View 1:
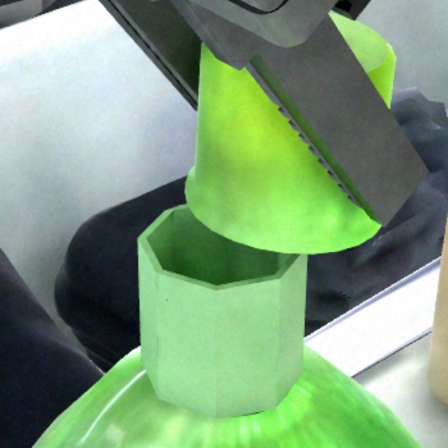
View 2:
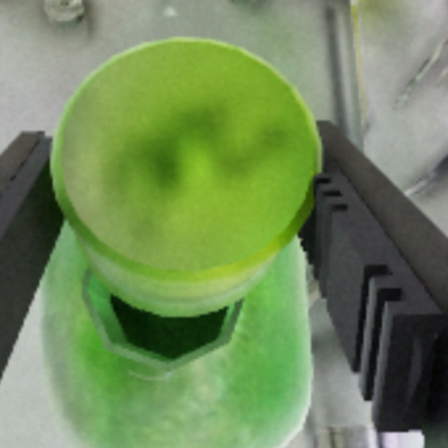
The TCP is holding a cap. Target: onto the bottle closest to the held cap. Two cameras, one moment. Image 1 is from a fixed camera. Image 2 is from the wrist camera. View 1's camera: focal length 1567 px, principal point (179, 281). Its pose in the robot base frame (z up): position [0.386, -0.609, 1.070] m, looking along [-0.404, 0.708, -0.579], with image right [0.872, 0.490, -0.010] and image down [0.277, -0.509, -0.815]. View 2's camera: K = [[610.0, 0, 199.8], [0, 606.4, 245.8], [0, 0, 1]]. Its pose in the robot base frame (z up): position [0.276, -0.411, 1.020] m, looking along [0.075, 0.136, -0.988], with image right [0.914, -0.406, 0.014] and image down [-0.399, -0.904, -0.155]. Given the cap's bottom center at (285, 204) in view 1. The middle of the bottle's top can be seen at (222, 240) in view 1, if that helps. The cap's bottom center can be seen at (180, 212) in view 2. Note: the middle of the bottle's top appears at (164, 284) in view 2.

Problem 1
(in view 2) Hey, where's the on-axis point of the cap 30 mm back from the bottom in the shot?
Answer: (173, 146)

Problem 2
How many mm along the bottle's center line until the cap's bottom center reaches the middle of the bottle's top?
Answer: 4.6 mm

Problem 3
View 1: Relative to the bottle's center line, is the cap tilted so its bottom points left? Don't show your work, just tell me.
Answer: Yes

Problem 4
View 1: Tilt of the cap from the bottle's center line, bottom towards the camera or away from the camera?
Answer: Towards

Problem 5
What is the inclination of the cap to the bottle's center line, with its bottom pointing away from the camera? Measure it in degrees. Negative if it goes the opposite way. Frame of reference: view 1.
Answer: -3.2

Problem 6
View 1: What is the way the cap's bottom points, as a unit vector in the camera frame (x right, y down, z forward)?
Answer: [-0.04, 0.84, 0.54]

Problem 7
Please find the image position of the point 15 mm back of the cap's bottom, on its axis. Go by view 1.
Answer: (292, 130)

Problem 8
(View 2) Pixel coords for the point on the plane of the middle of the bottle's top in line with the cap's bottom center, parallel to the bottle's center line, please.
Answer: (180, 217)

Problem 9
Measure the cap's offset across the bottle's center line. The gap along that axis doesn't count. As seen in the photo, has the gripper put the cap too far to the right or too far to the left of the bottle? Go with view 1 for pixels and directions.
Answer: It has put it too far to the right.

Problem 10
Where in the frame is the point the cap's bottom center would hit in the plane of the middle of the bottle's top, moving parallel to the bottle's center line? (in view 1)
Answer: (284, 225)

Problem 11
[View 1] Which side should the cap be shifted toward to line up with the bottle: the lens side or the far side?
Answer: the lens side

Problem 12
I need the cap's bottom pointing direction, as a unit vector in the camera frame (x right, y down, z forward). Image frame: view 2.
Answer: [0.00, 0.23, 0.97]

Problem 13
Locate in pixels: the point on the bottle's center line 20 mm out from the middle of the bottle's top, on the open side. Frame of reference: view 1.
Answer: (223, 145)

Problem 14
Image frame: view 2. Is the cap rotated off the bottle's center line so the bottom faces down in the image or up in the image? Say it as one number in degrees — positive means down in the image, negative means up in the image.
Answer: 4.2

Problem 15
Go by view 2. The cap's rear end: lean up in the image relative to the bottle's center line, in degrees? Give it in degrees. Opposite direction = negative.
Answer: 4.2

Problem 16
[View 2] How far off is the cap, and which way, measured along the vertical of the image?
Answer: 12.3 mm toward the top
